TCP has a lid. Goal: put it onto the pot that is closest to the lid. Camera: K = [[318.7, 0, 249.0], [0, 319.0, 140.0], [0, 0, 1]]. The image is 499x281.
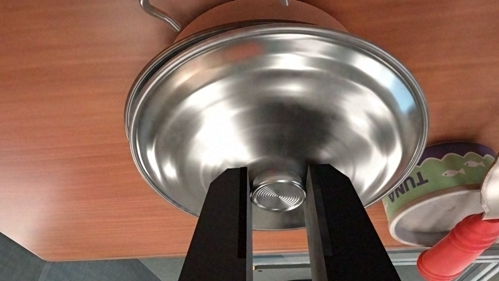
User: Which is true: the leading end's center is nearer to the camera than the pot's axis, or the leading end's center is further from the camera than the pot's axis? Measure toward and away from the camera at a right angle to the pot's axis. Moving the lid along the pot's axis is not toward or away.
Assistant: Nearer
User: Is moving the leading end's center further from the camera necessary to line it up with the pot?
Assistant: Yes
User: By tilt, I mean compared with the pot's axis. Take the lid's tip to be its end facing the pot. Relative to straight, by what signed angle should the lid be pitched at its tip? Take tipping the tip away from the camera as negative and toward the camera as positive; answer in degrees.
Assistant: +3°
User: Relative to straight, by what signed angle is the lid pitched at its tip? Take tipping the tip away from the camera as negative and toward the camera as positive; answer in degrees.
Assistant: -3°
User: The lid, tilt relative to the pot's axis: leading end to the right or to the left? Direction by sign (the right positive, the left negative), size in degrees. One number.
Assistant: -1
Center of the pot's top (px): (263,147)
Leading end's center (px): (275,154)
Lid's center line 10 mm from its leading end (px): (276,178)
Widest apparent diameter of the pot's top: 286 px
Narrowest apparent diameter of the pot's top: 190 px
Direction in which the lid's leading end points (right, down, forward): [0.00, -0.72, 0.69]
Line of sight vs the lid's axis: 49°
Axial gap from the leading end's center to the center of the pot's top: 8 mm
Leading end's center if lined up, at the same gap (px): (264,164)
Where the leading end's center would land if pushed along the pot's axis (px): (274,137)
